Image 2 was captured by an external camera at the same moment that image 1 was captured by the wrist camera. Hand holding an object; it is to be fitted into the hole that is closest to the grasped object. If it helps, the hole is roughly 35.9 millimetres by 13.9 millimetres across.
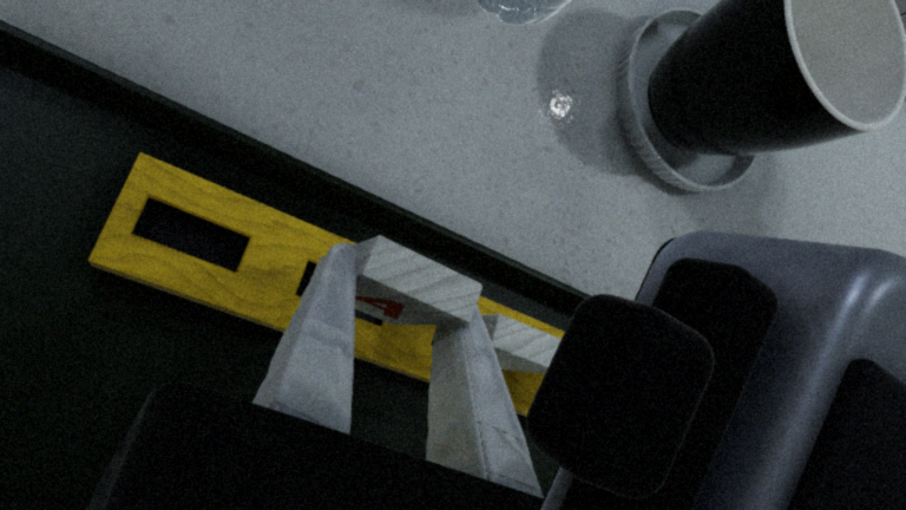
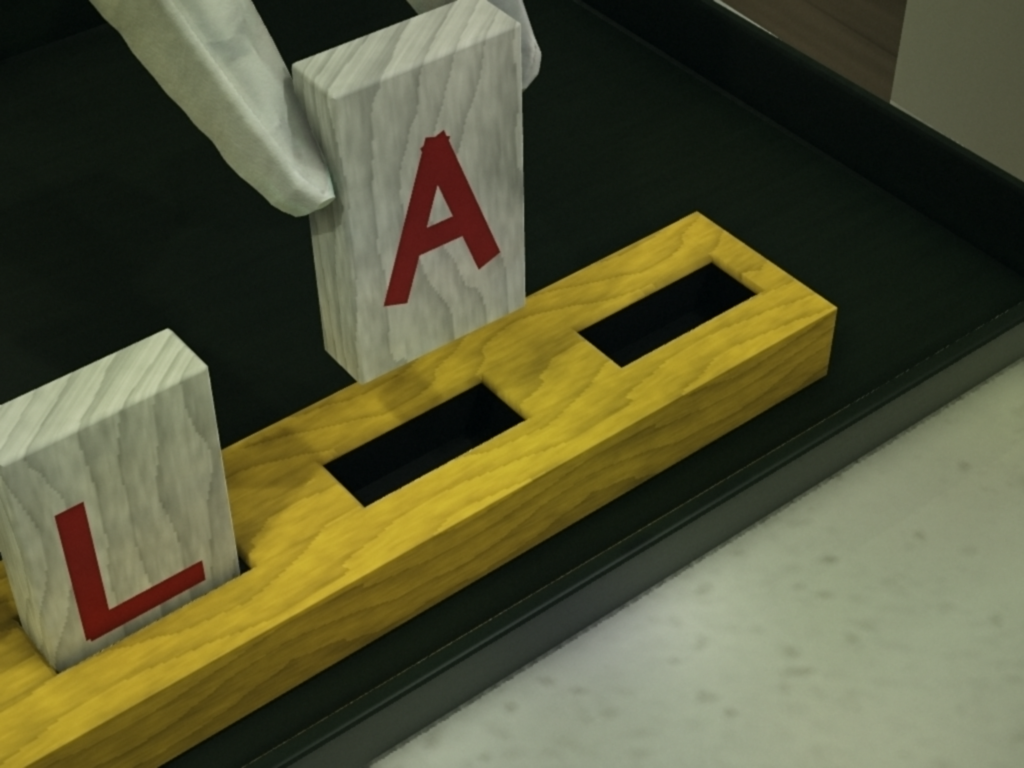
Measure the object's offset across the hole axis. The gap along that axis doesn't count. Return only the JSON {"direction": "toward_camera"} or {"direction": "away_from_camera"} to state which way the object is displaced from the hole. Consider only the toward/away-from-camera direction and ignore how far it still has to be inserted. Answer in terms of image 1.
{"direction": "toward_camera"}
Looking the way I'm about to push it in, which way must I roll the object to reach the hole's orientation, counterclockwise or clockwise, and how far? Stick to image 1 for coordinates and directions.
Counterclockwise, 2°.
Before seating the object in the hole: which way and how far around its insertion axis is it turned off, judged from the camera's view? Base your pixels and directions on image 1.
clockwise 2°
